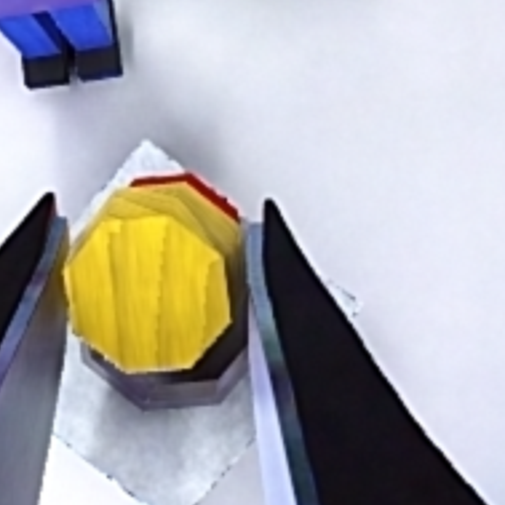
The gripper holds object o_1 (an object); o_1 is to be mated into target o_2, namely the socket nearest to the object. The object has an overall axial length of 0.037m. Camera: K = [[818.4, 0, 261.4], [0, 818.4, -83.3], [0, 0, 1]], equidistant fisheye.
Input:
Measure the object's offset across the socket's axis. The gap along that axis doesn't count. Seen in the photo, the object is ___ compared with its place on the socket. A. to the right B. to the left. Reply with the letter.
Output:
A

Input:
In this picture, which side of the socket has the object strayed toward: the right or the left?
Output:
It has strayed toward the right.

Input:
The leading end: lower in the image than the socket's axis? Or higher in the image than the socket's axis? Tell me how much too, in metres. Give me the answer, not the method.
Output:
higher, 0.013 m

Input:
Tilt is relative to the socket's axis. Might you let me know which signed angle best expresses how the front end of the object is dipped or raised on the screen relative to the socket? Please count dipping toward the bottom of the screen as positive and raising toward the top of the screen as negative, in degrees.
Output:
-12°

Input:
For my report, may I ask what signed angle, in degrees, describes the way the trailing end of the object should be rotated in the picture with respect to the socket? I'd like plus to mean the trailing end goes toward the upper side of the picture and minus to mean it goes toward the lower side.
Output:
+12°
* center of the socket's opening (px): [170, 318]
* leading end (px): [173, 240]
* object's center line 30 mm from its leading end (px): [153, 283]
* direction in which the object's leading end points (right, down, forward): [-0.03, 0.22, 0.98]
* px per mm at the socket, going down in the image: 6.0

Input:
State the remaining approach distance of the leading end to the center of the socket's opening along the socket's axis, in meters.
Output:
Can't tell exactly from nearly end-on: about 0.003 to 0.017 m. A side view would settle it.
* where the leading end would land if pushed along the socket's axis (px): [175, 241]
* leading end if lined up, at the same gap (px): [167, 320]
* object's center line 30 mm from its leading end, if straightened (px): [153, 233]
